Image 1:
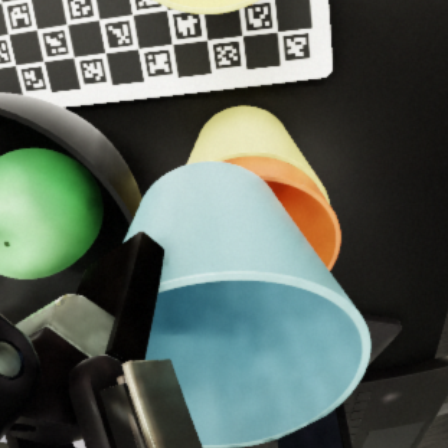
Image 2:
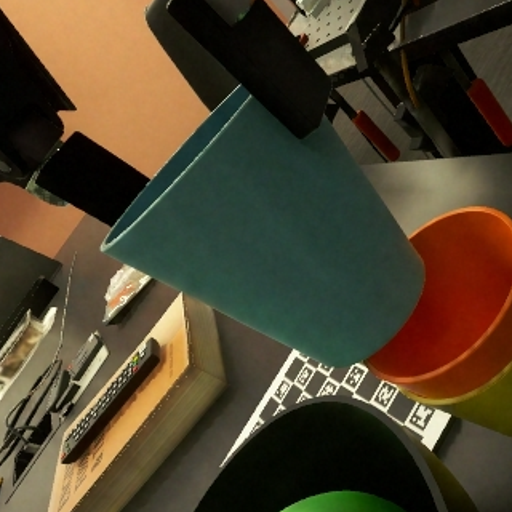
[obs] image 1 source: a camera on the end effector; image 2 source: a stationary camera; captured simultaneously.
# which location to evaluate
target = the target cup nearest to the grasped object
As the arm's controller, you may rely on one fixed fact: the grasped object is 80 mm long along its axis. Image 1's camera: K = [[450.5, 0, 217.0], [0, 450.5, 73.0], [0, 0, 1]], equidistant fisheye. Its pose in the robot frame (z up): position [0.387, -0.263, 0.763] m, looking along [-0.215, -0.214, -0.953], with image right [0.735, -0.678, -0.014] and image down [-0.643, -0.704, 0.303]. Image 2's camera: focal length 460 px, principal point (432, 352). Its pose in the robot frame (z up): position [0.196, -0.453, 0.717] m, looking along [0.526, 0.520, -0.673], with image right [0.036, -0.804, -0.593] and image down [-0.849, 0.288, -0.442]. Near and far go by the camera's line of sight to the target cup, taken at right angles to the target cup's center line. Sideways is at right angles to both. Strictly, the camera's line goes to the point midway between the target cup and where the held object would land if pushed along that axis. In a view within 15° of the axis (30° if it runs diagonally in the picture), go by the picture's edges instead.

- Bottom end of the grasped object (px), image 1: (209, 223)
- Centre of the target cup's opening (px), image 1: (253, 250)
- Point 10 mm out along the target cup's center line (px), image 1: (254, 265)
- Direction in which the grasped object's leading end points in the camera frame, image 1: [-0.07, -0.24, 0.97]
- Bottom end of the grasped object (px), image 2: (370, 308)
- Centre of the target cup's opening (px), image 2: (430, 289)
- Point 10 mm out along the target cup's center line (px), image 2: (414, 274)
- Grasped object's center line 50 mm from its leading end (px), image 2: (271, 220)
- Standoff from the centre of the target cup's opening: 5 mm
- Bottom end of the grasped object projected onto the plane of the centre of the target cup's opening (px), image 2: (378, 314)
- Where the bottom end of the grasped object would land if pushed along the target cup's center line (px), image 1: (209, 216)

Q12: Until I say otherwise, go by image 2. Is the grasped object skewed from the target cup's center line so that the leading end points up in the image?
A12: No

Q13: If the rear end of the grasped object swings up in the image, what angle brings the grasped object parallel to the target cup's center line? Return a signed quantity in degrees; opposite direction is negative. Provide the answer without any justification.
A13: -4

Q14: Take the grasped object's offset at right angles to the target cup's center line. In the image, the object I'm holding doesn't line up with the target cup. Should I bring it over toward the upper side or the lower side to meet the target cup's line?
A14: upper

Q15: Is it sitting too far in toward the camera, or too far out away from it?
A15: Too far out away from it

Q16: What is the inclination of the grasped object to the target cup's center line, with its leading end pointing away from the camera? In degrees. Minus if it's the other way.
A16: -4

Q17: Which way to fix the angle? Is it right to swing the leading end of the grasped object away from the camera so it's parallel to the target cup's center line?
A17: Yes
